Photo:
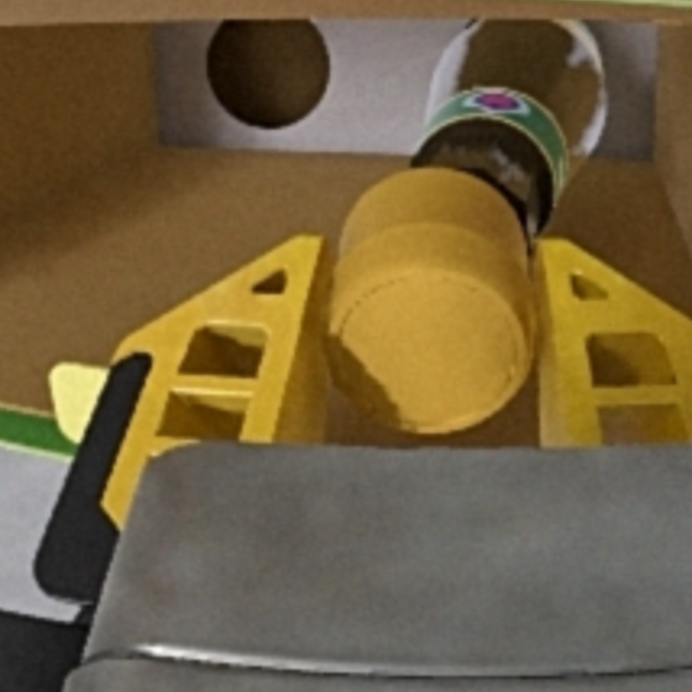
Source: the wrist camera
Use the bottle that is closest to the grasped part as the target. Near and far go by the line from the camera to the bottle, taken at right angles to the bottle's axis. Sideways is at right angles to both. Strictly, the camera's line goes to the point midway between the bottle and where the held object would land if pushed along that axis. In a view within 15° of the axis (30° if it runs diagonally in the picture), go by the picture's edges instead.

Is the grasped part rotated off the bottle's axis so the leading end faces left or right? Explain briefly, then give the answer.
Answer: Leading end at [433, 252]
30 mm back along its center line: [427, 341]
If it were straight, that would be at [399, 319]
The difference has a component of 34.6 px right
At about 6.61 px/mm, that's 34.6 / 6.61 = 5.2 mm
Its tail end leans asin(5.2 / 30) = 10° that way, so its leading end points left
So: Left

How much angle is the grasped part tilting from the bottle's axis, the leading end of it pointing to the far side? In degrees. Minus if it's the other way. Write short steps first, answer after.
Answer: Leading end at [433, 252]
30 mm back along its center line: [427, 341]
If it were straight, that would be at [399, 319]
The difference has a component of 9.4 px to the far side
At about 5.84 px/mm, that's 9.4 / 5.84 = 1.6 mm
Its tail end leans asin(1.6 / 30) = 3° that way, so its leading end points to the near side
So: -3

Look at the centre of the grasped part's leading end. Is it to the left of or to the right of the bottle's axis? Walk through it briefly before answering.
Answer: Leading end at [433, 252], bottle at [461, 234]
Gap along the axis ≈ 12.6 mm
Pushed straight on, it lands at [444, 231]
Its miss has a component of 16.6 px left
Scale that way ≈ 5.12 px/mm
Offset = 16.6 / 5.12 = 3.2 mm
So: Left
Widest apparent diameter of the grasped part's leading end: 185 px
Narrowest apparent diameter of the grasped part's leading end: 163 px
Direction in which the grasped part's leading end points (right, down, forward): [0.05, -0.32, 0.95]
